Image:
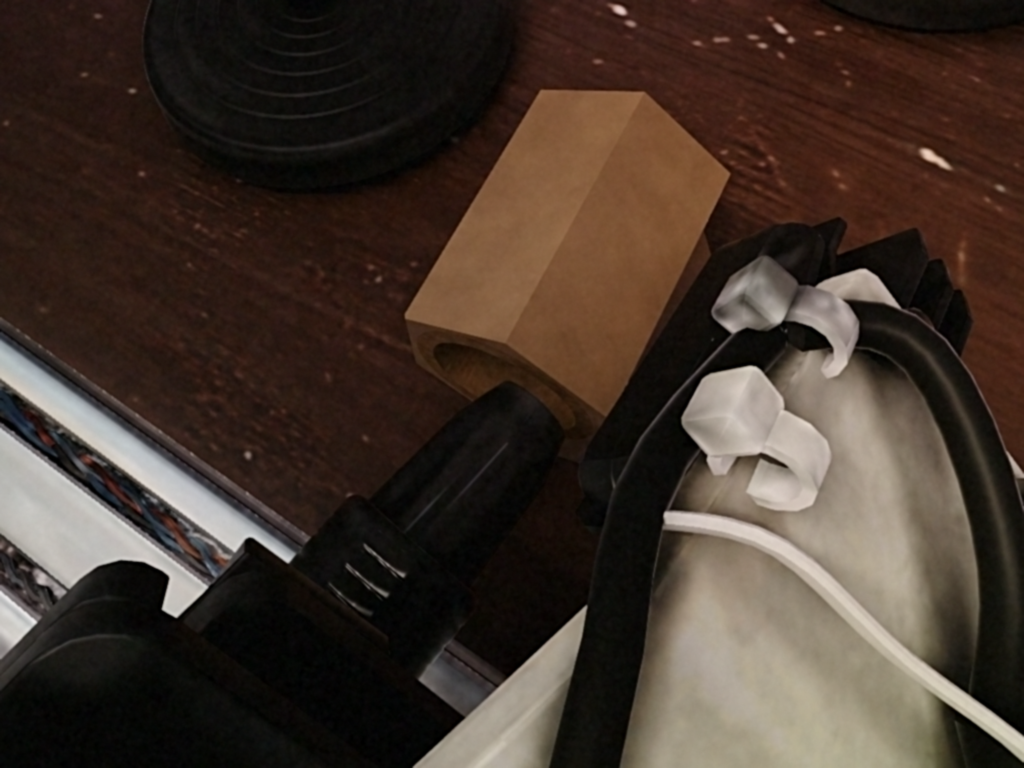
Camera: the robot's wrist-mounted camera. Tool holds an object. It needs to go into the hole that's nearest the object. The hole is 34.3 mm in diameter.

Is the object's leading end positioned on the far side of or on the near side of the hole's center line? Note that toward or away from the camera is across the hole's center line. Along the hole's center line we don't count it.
near side
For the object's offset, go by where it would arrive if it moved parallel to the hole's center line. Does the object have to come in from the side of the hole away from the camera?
No
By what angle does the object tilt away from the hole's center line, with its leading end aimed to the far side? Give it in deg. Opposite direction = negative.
-5.3
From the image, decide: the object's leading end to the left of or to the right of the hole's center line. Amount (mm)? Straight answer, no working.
right, 7.9 mm
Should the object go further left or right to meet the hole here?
left
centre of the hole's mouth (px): (503, 388)
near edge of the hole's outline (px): (513, 364)
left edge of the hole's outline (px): (433, 350)
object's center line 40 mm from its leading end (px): (400, 566)
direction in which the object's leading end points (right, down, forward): [0.64, -0.74, 0.20]
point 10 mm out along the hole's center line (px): (481, 427)
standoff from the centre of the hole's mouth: 4.5 mm
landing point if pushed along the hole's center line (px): (547, 387)
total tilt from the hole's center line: 13.4°
